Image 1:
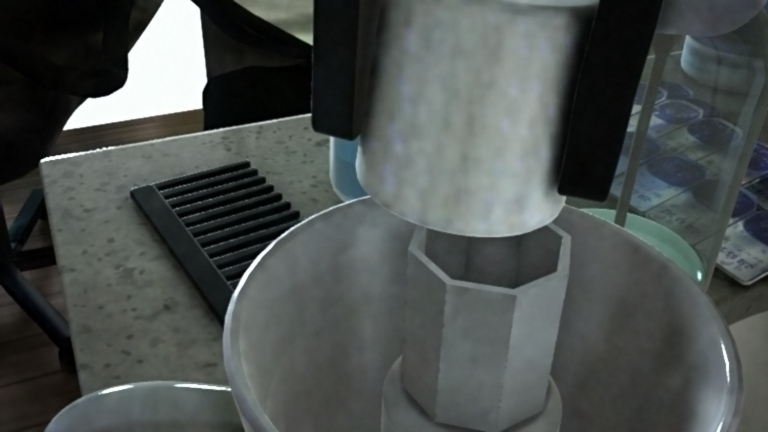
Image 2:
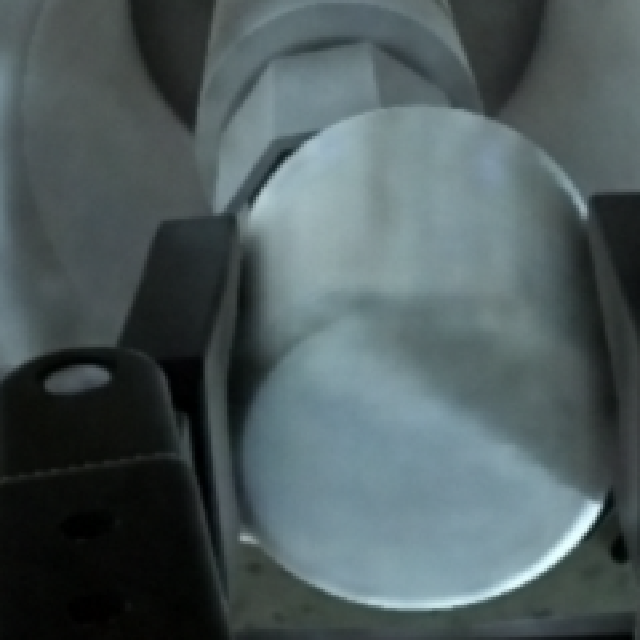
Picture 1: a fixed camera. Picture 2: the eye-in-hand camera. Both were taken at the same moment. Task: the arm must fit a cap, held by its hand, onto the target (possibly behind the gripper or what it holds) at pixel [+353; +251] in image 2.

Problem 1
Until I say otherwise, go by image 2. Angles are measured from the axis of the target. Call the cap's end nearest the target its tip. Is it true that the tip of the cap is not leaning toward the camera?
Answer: No

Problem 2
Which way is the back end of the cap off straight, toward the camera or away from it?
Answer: Away from the camera, by 6°.

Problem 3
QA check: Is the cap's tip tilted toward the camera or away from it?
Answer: The tip is tilted 6° toward the camera.

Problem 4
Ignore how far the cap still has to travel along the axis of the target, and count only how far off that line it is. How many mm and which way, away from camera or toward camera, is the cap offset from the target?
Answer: 1.8 mm toward the camera.

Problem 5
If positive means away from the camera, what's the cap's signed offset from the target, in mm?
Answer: -1.8 mm

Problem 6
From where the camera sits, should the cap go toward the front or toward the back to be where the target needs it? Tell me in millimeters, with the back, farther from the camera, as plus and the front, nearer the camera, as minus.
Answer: +1.8 mm

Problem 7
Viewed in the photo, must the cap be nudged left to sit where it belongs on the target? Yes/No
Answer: Yes

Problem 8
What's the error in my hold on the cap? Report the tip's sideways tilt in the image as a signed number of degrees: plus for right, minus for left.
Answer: 4°

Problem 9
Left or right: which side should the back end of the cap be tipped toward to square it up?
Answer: Right
